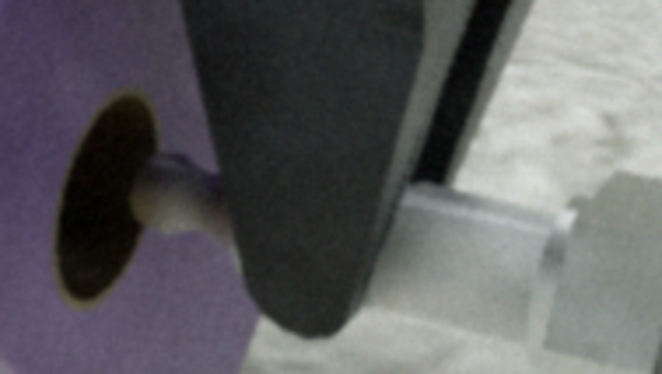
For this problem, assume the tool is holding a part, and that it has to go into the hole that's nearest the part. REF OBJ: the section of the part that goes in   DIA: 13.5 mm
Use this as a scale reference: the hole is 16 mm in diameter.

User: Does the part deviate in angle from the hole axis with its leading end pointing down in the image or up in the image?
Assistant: Down
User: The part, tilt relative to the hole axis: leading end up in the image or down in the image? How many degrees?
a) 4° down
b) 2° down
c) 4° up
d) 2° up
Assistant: b
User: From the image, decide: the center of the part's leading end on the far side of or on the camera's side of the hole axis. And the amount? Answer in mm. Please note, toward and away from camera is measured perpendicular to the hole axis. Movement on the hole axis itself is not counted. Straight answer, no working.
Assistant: Far side, 3.7 mm
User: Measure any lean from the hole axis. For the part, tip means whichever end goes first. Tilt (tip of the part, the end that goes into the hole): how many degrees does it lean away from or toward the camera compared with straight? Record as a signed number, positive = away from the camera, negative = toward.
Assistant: 7°
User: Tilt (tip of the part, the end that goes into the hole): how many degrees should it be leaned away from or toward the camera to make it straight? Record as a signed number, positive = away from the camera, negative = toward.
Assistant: -7°
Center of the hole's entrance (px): (109, 199)
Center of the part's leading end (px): (150, 188)
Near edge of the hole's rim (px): (65, 187)
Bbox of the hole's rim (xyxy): [56, 95, 156, 301]
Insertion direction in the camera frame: [-0.96, -0.26, 0.11]
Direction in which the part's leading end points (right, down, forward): [-0.94, -0.23, 0.23]
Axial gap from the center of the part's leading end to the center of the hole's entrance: 1.4 mm
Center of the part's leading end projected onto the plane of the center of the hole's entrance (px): (133, 183)
